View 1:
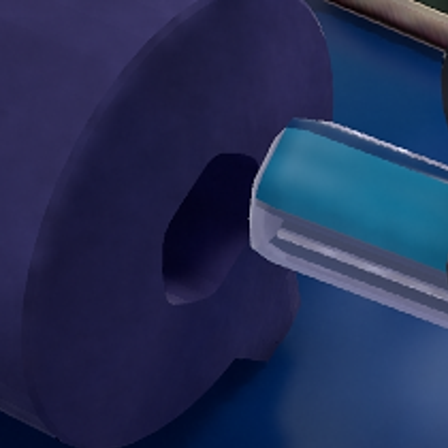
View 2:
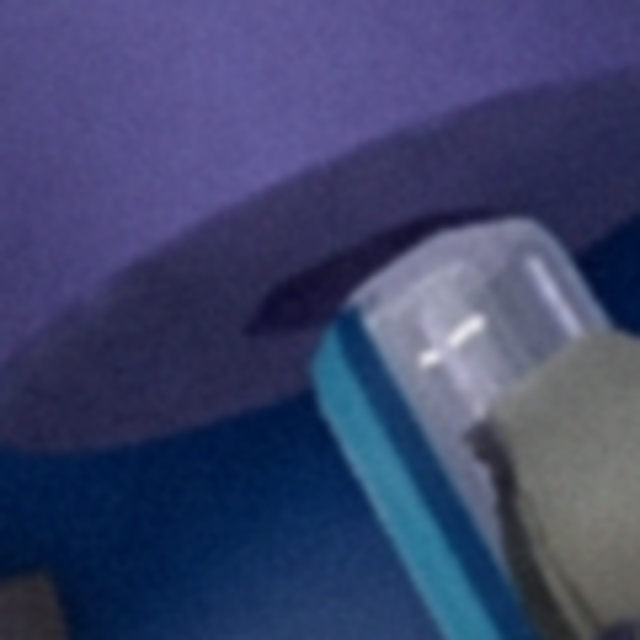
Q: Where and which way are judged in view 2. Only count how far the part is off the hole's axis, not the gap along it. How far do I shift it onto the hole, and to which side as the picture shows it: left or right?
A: 2.9 mm to the left
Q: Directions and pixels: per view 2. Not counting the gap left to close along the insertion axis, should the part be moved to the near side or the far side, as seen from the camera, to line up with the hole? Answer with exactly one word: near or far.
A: far
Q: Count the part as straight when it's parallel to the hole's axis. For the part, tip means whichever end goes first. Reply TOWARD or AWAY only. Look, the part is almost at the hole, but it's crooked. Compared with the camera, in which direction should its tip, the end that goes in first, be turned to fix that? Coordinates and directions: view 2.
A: TOWARD
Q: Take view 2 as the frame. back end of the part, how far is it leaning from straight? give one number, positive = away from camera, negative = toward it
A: -3°
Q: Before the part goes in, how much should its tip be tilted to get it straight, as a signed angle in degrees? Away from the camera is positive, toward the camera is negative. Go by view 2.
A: -3°
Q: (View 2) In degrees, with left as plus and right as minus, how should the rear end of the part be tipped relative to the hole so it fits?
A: +8°
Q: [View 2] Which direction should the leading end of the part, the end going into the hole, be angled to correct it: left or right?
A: right
